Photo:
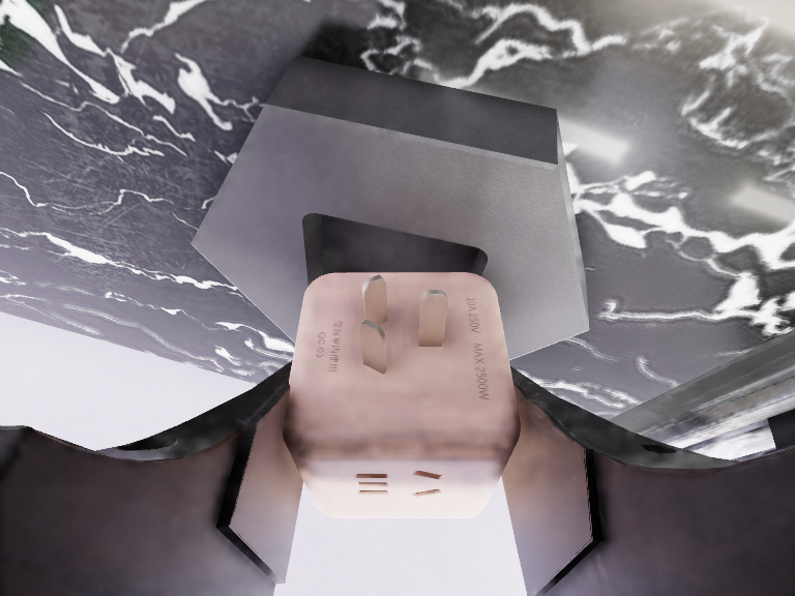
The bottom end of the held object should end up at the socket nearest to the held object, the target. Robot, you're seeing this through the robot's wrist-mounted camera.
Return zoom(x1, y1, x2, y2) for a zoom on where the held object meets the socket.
zoom(180, 176, 600, 596)
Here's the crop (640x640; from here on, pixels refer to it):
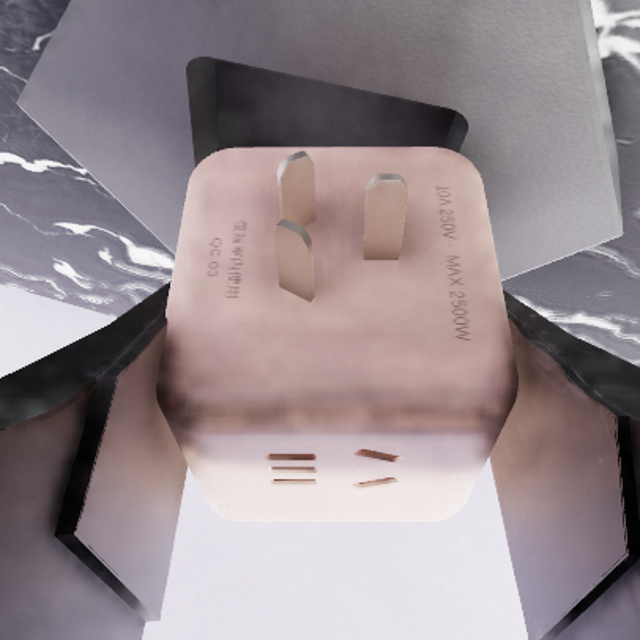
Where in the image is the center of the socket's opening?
(315, 170)
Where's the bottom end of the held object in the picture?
(335, 223)
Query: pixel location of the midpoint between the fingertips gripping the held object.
(335, 270)
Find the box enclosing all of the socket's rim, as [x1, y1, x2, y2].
[184, 51, 474, 259]
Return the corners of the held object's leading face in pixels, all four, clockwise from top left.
(213, 142), (457, 141), (429, 286), (241, 287)
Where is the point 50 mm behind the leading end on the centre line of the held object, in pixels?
(336, 441)
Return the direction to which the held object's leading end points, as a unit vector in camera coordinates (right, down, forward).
[0.00, -0.76, 0.64]
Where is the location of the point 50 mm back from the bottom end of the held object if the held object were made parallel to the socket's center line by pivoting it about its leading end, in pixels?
(286, 442)
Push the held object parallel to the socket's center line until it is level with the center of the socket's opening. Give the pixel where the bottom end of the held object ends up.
(342, 192)
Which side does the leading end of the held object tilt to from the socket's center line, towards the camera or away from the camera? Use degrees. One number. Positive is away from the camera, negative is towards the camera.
+6
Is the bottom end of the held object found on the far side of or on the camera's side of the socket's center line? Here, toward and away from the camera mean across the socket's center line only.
Far side
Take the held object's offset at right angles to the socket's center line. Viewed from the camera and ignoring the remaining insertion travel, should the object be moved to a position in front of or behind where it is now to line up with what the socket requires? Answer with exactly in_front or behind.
in_front
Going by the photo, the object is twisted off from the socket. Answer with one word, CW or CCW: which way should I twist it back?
CW
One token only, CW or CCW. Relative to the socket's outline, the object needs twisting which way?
CW
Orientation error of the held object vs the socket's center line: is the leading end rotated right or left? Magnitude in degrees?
Left, 10°
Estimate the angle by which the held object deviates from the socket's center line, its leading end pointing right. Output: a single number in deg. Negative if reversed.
-10
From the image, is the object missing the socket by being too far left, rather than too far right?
No
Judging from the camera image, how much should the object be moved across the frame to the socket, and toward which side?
7.2 mm toward the left
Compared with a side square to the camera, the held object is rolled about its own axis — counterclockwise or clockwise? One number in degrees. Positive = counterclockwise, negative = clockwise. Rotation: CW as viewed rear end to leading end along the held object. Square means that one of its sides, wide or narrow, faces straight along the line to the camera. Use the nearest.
0
